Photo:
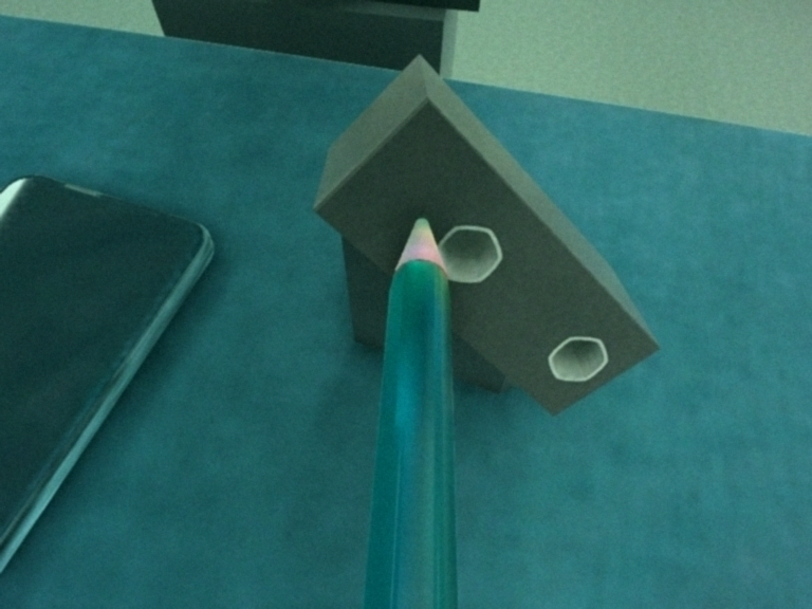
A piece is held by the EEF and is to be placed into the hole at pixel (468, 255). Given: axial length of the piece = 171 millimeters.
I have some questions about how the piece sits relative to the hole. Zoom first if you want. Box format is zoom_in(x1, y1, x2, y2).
zoom_in(230, 40, 570, 380)
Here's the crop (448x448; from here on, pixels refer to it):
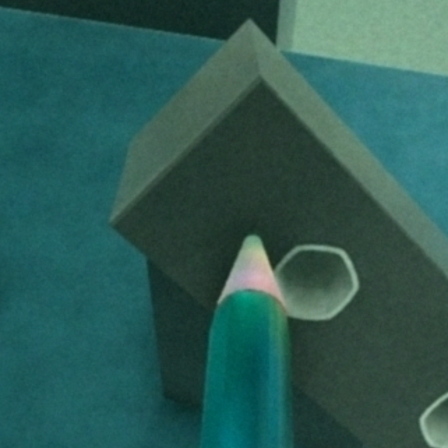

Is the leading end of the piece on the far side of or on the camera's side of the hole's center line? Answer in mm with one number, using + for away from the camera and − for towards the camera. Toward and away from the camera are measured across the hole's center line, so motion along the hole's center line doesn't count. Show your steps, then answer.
Leading end at [253, 226], hole at [313, 283]
Gap along the axis ≈ 1.2 mm
Pushed straight in, it lands at [252, 222]
Its miss has a component of 70.9 px towards the camera
Scale that way ≈ 7.82 px/mm
Offset = 70.9 / 7.82 = 9.1 mm
Final answer: -9.1

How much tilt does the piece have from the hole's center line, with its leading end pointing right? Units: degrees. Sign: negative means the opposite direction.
5

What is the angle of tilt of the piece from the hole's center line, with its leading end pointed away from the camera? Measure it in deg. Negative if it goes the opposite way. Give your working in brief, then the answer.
If it were straight, the piece would be seen about 25° from end-on
It's seen about 34° from end-on
Its back end leans 34 - 25 = 9° away from the camera, so its leading end points towards the camera
Final answer: -9

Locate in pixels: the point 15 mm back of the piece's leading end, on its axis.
[250, 314]

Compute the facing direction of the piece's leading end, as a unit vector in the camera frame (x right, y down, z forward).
[0.04, -0.68, 0.74]

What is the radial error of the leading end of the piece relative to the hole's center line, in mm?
10.7
